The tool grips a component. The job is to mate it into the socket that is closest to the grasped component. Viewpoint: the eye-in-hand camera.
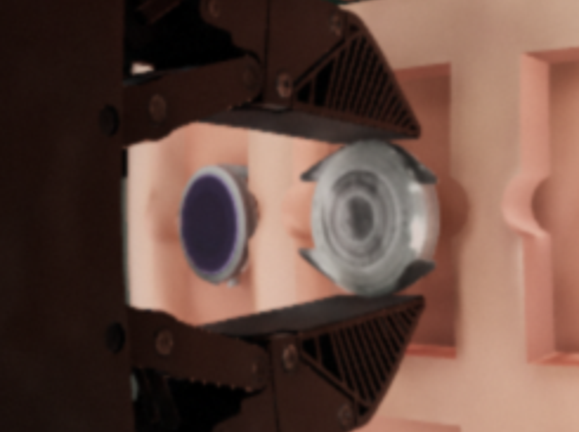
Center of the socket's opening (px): (366, 213)
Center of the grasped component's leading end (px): (381, 218)
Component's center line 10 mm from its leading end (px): (358, 218)
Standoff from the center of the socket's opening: 3.0 mm
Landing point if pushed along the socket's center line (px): (388, 218)
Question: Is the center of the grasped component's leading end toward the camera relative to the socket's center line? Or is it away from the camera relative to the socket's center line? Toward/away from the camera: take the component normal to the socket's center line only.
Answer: Toward
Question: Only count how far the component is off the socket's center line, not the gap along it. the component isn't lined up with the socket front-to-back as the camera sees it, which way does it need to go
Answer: back, away from the camera
